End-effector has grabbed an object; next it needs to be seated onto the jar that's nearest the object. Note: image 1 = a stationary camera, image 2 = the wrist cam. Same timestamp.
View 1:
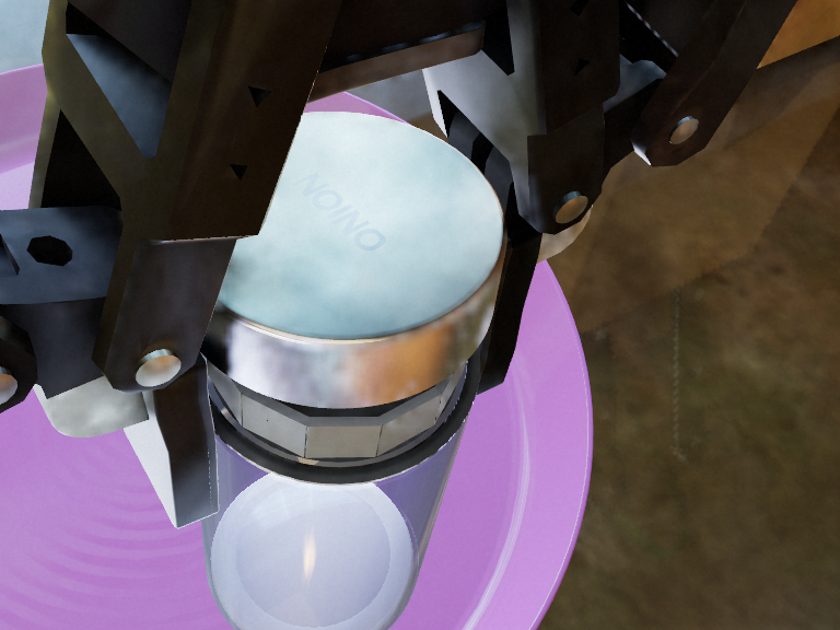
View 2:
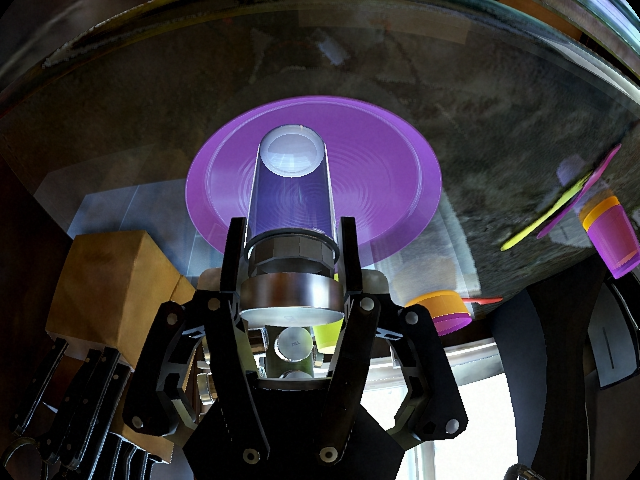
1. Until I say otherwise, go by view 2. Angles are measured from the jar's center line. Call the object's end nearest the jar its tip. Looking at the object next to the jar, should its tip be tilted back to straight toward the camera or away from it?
Its tip should be tilted back away from the camera.

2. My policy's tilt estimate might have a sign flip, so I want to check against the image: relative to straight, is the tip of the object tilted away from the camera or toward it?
The tip is tilted toward the camera.

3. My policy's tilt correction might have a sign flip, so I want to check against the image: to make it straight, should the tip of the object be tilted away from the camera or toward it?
The tip should be tilted away from the camera.

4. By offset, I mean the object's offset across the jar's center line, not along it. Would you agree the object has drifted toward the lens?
No

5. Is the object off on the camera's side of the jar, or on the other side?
the other side

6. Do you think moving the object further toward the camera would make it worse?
No
